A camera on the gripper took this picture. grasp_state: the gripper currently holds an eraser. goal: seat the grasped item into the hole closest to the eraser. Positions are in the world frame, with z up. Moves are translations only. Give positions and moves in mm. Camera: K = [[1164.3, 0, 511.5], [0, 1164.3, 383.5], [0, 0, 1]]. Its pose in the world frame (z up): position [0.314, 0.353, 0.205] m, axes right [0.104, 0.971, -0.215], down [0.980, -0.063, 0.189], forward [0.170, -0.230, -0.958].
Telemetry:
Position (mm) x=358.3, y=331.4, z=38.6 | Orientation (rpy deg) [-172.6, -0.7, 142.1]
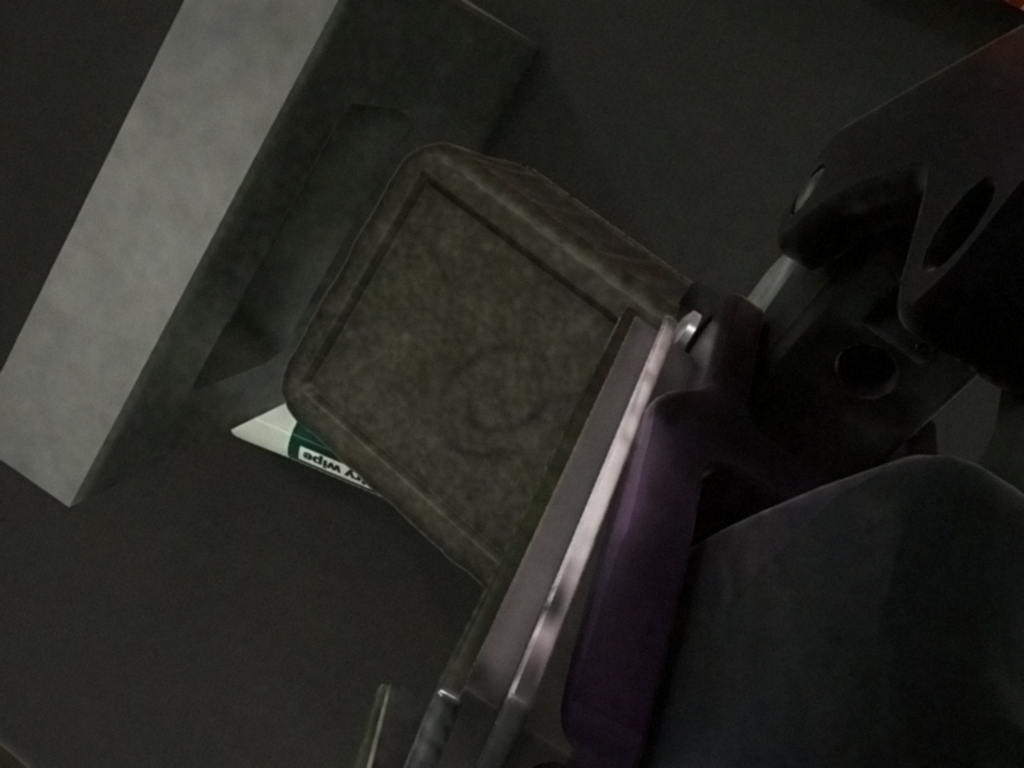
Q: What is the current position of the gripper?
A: x=358.3, y=331.4, z=38.6
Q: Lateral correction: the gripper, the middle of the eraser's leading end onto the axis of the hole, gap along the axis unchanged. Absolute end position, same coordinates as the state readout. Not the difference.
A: x=363.7, y=327.2, z=29.9
